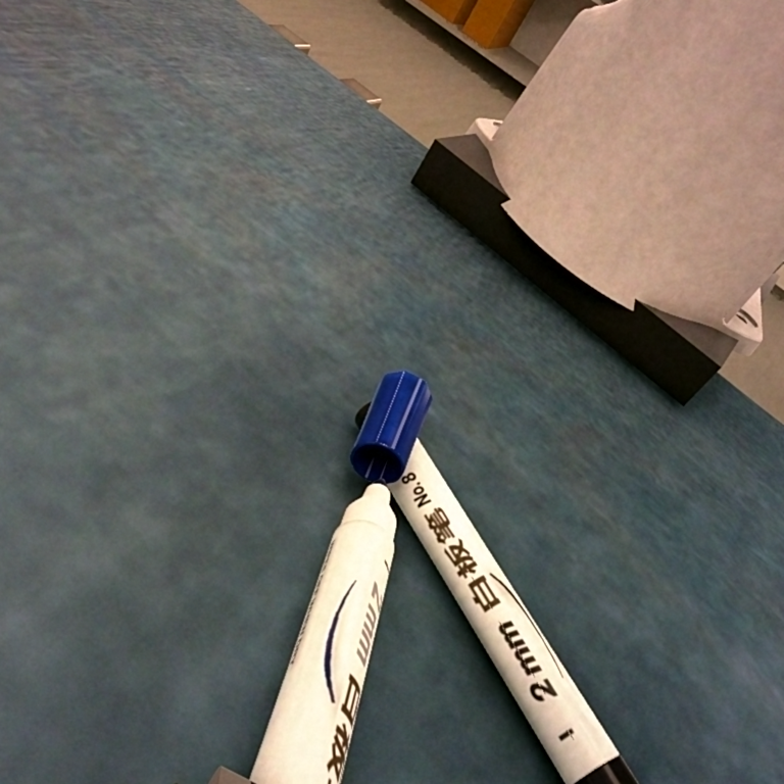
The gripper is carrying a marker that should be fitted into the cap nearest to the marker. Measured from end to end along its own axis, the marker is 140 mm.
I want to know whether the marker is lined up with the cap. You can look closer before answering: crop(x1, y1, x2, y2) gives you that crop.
crop(280, 440, 470, 630)
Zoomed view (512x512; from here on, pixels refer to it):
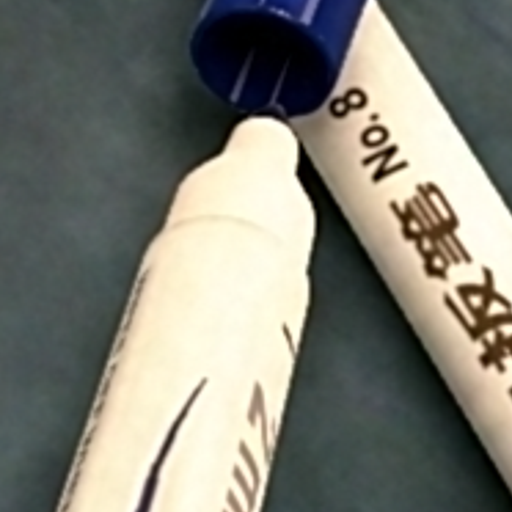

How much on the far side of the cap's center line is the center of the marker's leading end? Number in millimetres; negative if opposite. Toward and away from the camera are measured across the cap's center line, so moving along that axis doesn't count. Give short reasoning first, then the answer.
Leading end at [274, 110], cap at [262, 64]
Gap along the axis ≈ 2.5 mm
Pushed straight in, it lands at [281, 92]
Its miss has a component of 19.0 px further from the camera
Scale that way ≈ 7.14 px/mm
Offset = 19.0 / 7.14 = 2.7 mm
So: 2.7

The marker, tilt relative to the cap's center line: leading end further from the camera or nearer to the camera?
Further

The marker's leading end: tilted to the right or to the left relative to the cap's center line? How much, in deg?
3° left
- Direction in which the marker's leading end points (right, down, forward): [0.15, -0.47, 0.87]
